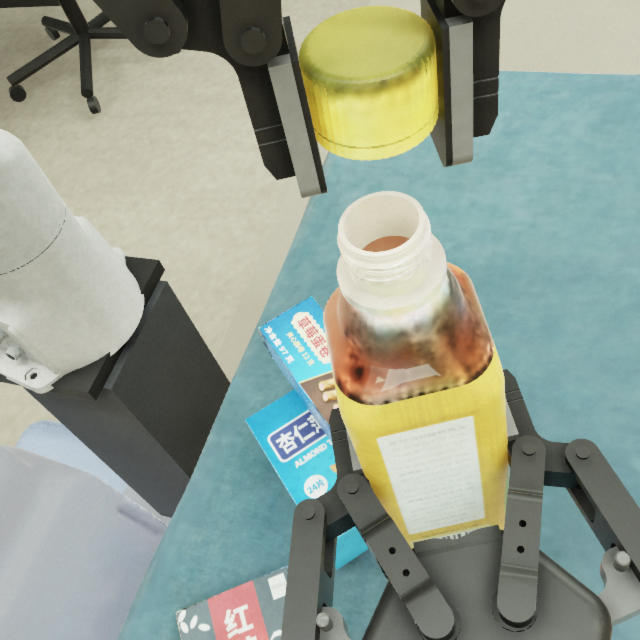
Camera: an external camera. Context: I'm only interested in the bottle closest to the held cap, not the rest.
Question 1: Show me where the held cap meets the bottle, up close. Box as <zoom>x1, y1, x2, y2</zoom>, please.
<zoom>200, 20, 550, 370</zoom>
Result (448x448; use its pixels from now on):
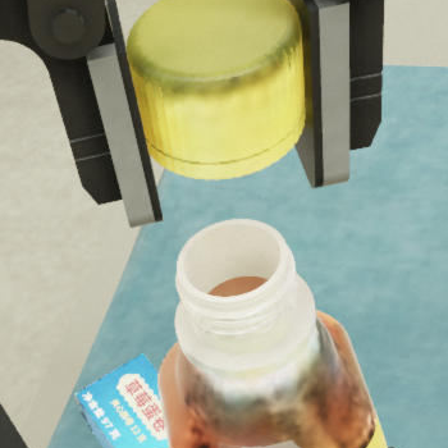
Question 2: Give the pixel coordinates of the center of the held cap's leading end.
[223, 126]
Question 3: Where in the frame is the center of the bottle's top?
[231, 259]
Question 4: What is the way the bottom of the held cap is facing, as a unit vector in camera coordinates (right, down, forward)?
[0.16, 0.58, 0.80]
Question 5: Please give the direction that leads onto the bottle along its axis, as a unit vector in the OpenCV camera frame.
[0.22, 0.58, 0.79]
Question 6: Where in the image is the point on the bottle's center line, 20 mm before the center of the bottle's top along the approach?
[217, 192]
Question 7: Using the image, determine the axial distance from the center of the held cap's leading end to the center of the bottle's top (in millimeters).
35 mm
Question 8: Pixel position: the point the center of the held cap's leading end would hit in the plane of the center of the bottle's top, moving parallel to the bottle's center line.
[248, 253]
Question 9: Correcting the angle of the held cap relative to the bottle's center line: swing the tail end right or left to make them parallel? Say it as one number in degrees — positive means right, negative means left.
-3
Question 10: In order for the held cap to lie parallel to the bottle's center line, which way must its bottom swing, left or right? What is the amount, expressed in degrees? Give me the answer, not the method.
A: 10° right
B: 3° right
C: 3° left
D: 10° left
B
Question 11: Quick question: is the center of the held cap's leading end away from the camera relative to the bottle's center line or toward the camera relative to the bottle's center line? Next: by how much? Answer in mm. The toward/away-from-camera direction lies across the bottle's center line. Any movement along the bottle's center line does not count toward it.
away, 1 mm
